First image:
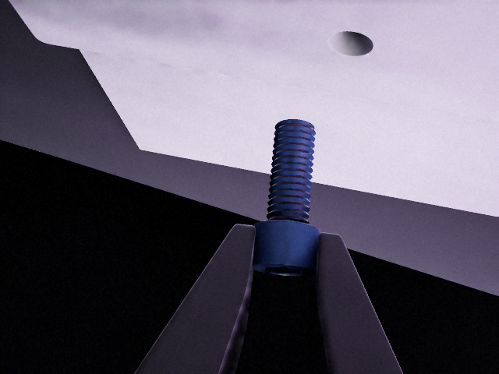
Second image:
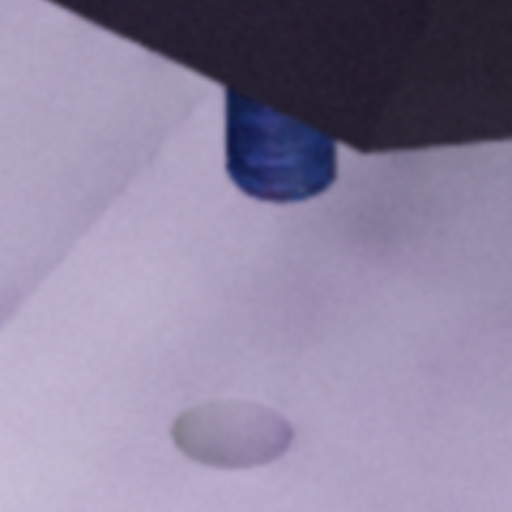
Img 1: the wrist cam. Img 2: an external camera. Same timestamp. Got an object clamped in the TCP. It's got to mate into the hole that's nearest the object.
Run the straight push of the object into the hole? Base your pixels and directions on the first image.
No. Tilt the object's tail end 6.0° left, pivoting on its leading end. Shift the object 7.6 mm right. Then push it straight in.
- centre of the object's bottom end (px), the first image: (295, 127)
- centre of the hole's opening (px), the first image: (350, 44)
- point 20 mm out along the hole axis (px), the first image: (334, 135)
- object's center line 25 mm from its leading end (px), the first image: (284, 255)
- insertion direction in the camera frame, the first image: [0.20, -0.94, 0.28]
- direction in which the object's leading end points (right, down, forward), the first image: [0.10, -0.95, 0.29]
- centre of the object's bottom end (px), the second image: (280, 171)
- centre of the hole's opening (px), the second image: (231, 431)
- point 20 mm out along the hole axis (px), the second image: (239, 221)
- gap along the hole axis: 19.8 mm
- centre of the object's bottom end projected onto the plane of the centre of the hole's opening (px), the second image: (271, 377)
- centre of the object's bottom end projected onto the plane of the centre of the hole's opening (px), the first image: (313, 38)
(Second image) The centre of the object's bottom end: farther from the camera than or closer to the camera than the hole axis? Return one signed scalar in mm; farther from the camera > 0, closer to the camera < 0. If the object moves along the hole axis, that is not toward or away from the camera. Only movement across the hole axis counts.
7.1
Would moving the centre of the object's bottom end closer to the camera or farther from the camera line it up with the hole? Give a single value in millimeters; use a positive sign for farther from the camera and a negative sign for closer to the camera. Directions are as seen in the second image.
-7.1
